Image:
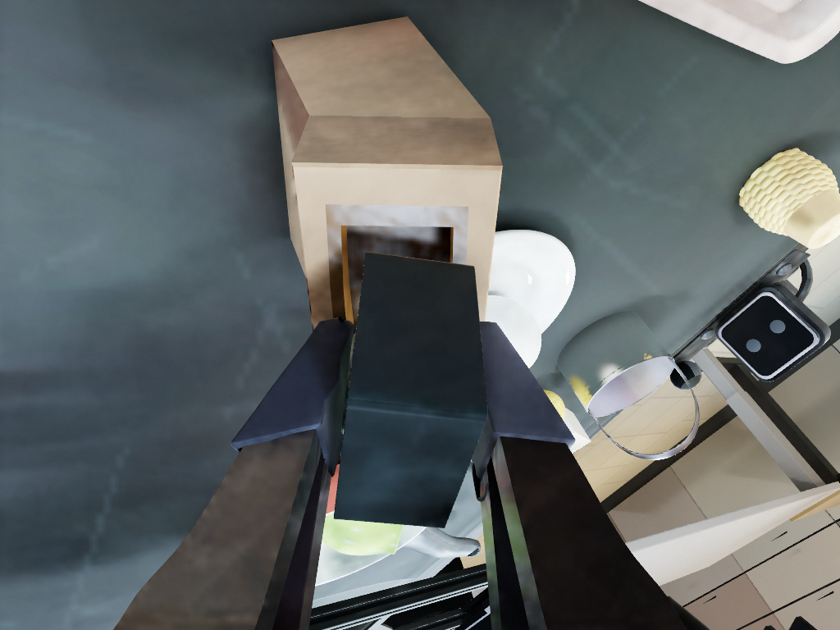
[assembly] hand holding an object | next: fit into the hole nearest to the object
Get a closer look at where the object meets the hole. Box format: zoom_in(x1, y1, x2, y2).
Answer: zoom_in(170, 140, 610, 580)
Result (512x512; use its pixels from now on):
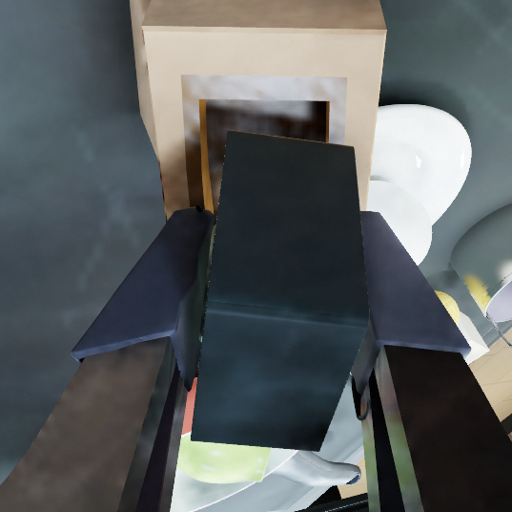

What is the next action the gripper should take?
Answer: Tilt the object's tail end 4° toward the camera, pivoting on its leading end. Roll it 8° counterclockwise, as seen from its tail end. Shift the object 2.1 mm left and 1.5 mm toward the camera. Then push it straight in.

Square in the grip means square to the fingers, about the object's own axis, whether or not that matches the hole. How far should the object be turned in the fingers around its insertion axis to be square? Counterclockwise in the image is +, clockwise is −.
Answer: 7°

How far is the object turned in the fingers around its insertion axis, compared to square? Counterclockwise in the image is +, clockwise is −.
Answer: -7°

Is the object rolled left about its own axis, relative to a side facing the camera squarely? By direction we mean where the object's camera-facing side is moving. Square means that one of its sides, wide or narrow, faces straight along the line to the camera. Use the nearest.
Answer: No

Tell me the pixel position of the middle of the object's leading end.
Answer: [275, 212]

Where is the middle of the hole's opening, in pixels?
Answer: [265, 188]

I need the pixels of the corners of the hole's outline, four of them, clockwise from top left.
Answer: [195, 99], [332, 100], [322, 262], [208, 261]

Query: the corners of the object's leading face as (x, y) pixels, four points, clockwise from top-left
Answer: [227, 125], [353, 141], [314, 282], [210, 271]

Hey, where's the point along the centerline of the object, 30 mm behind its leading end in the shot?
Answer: [270, 351]

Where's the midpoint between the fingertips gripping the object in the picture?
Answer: [276, 260]

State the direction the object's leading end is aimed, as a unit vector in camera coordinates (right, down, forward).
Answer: [0.01, -0.69, 0.73]

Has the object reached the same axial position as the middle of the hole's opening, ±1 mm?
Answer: No

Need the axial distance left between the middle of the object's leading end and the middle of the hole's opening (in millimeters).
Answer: 4.9 mm

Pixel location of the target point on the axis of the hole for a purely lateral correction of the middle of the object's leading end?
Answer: [264, 205]

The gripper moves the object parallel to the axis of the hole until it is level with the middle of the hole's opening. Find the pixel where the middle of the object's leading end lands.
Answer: [276, 195]

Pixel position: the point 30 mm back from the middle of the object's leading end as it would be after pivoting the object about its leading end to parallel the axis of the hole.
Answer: [272, 342]
